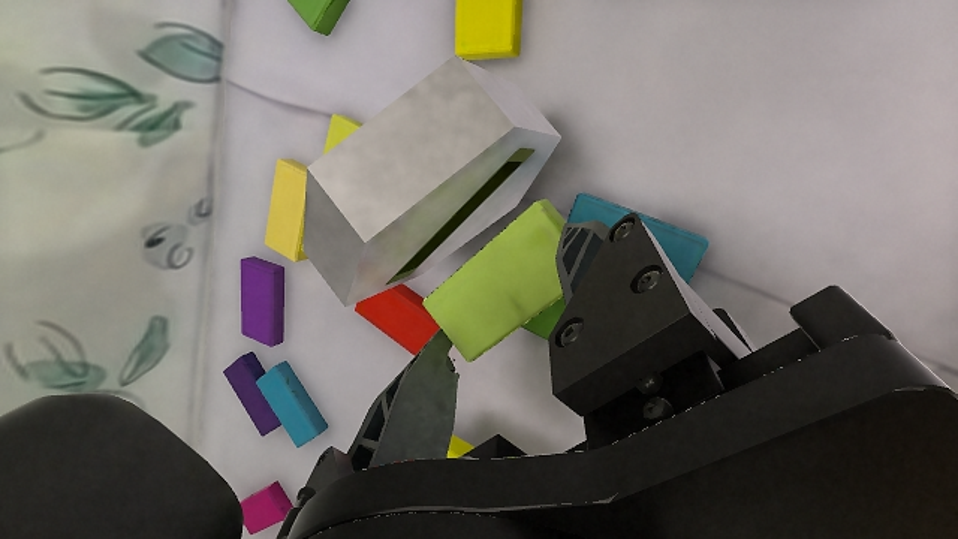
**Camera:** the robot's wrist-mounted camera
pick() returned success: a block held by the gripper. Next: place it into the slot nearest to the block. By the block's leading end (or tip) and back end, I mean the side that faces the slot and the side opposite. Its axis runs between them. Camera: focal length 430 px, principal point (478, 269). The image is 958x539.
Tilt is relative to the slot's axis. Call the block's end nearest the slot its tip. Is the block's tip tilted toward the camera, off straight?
Yes.
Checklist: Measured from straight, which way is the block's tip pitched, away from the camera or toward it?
The tip is pitched 2° toward the camera.
